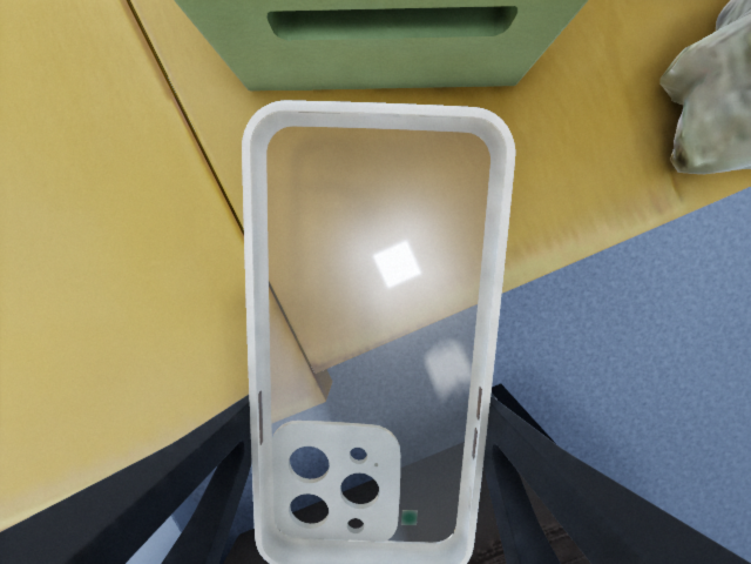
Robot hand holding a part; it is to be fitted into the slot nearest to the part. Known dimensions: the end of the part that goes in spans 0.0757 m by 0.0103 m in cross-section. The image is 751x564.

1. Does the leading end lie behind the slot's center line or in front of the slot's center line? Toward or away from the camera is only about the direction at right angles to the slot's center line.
In front

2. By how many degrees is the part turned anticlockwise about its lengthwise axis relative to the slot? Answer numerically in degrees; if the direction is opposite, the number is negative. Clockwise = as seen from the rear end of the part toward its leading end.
0

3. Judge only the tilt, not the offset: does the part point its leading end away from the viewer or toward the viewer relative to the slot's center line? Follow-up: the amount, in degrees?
Toward, 4 degrees

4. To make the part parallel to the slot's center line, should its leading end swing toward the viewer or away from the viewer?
Away

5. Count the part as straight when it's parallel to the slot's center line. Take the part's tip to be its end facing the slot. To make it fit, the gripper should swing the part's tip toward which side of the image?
Left

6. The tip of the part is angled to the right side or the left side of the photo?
It is angled to the right side.
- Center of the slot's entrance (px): [391, 24]
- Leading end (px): [379, 106]
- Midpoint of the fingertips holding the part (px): [369, 408]
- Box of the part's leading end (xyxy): [263, 95, 495, 115]
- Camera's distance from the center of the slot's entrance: 13.4 cm
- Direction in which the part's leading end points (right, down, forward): [0.03, -0.98, -0.17]
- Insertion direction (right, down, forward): [-0.02, -0.99, -0.11]
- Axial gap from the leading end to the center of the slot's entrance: 34 mm
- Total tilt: 5 degrees
